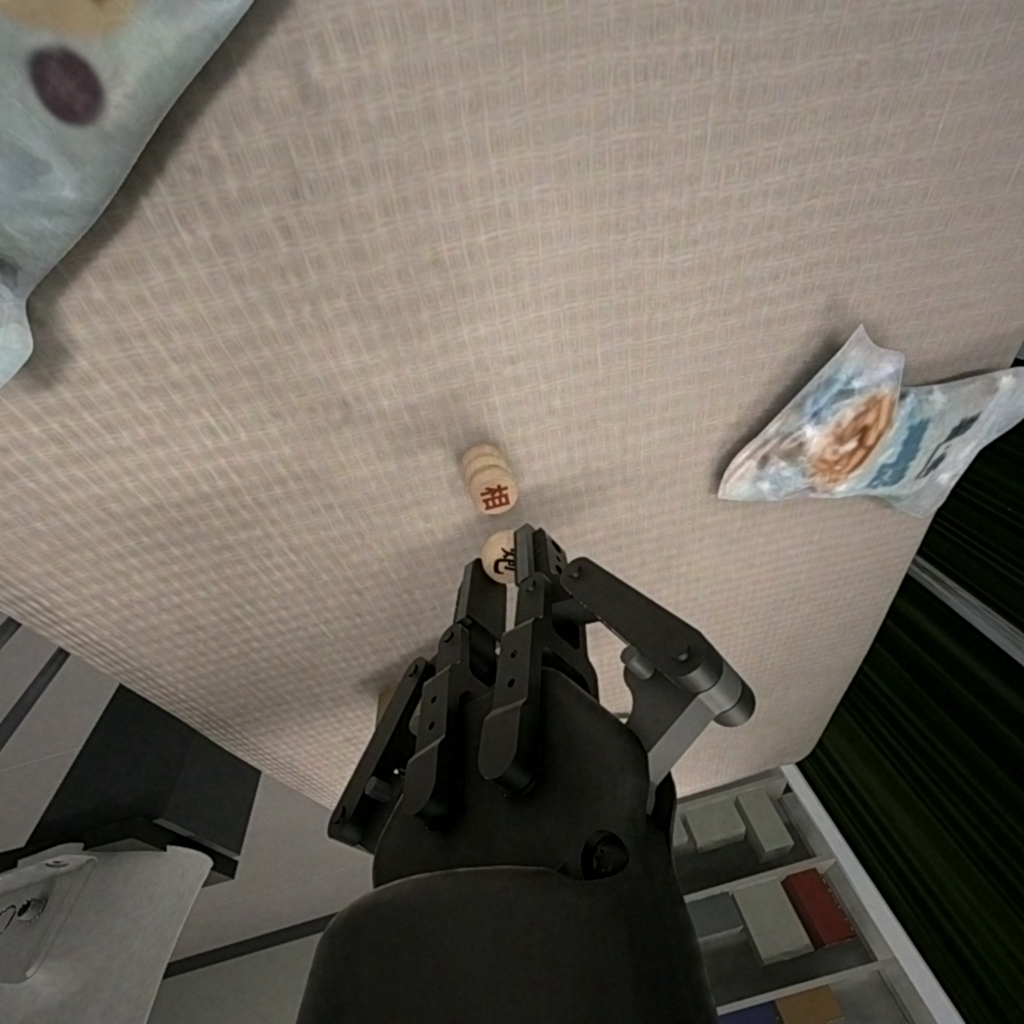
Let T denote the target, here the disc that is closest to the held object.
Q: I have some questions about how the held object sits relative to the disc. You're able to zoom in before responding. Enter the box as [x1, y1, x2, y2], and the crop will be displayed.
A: [410, 460, 550, 600]
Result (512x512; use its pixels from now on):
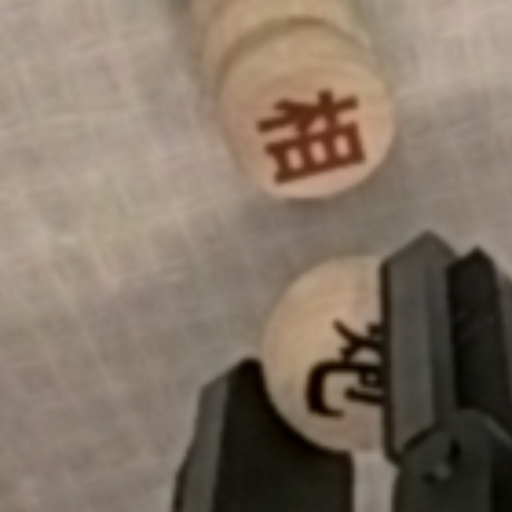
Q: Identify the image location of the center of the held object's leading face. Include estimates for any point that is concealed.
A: (365, 331)
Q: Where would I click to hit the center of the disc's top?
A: (312, 134)
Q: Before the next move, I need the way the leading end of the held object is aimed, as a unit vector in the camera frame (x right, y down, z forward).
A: [0.07, -0.47, 0.88]
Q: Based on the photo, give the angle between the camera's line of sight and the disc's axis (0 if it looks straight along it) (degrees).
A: 36.3
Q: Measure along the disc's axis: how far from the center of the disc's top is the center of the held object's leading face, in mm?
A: 28 mm
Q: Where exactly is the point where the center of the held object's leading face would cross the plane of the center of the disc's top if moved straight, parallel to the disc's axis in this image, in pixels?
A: (332, 199)
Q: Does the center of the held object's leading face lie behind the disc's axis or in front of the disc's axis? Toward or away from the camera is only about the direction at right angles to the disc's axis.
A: behind
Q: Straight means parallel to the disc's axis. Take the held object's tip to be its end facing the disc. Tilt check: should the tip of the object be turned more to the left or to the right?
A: left
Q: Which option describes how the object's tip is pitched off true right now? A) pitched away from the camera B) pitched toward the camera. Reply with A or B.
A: A
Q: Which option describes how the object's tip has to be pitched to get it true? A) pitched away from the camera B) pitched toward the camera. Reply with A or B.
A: B
